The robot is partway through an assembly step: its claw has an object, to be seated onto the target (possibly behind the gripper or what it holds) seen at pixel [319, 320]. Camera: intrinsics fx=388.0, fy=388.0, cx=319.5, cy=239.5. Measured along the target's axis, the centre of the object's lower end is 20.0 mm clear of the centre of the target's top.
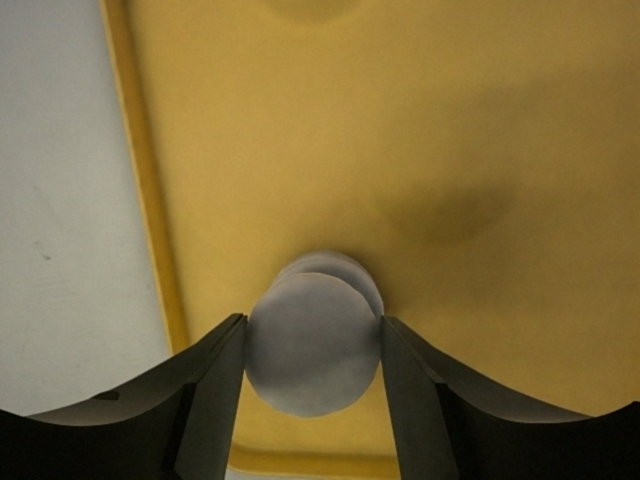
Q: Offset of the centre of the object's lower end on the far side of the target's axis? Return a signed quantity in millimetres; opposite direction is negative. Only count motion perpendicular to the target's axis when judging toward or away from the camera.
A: -0.4
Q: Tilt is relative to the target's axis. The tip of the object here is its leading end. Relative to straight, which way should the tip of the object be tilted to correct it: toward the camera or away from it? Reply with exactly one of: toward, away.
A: toward
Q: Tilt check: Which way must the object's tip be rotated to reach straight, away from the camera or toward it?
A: The tip must be rotated 16° toward the camera.
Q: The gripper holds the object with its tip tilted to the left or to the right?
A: The tip is tilted to the left.
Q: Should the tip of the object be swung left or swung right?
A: It should be swung right.
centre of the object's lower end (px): (311, 342)
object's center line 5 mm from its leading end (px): (312, 346)
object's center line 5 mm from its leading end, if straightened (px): (309, 348)
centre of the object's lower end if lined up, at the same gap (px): (311, 343)
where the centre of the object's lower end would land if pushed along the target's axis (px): (319, 320)
